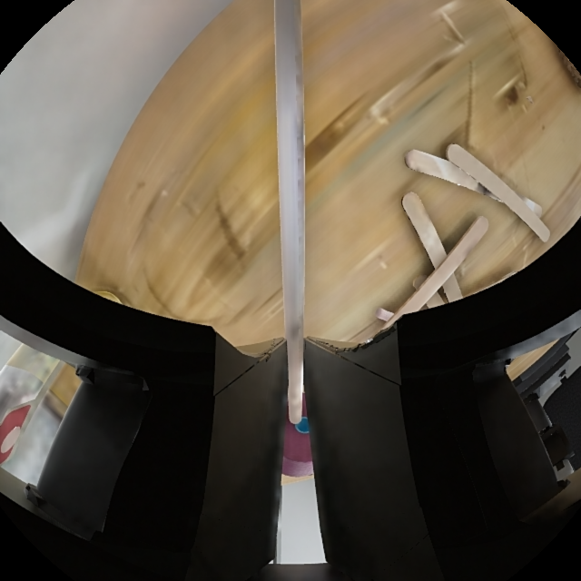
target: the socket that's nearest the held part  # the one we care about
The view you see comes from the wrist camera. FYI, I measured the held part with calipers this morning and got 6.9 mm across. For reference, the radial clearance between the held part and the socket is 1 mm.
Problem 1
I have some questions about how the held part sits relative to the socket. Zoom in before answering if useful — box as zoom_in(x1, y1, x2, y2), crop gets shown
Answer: zoom_in(250, 370, 350, 470)
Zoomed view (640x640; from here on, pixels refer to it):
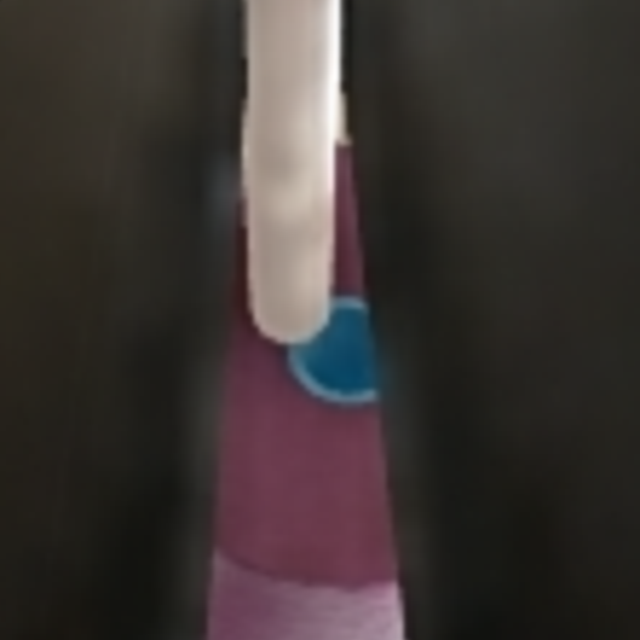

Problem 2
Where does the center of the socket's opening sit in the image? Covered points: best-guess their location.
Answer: (347,349)

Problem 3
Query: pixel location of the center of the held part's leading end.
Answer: (290,310)

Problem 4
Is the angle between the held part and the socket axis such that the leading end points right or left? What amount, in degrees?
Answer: 8° right

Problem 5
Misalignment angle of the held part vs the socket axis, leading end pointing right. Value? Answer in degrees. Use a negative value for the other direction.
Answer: 8

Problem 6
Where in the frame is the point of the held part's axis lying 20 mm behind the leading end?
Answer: (289,197)

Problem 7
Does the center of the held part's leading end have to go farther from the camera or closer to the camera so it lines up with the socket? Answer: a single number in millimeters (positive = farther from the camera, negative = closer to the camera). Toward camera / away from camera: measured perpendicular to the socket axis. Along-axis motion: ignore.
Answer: -0.8

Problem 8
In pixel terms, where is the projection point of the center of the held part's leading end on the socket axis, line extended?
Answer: (351,338)

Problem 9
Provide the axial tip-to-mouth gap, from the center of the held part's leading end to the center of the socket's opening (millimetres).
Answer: 2.3

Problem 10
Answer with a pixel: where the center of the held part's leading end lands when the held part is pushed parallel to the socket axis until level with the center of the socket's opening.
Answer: (287,322)

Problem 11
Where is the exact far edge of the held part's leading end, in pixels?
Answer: (302,279)

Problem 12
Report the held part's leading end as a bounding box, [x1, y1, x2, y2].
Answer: [251, 277, 330, 344]

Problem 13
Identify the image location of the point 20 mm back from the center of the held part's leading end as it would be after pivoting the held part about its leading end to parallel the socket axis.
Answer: (325,198)
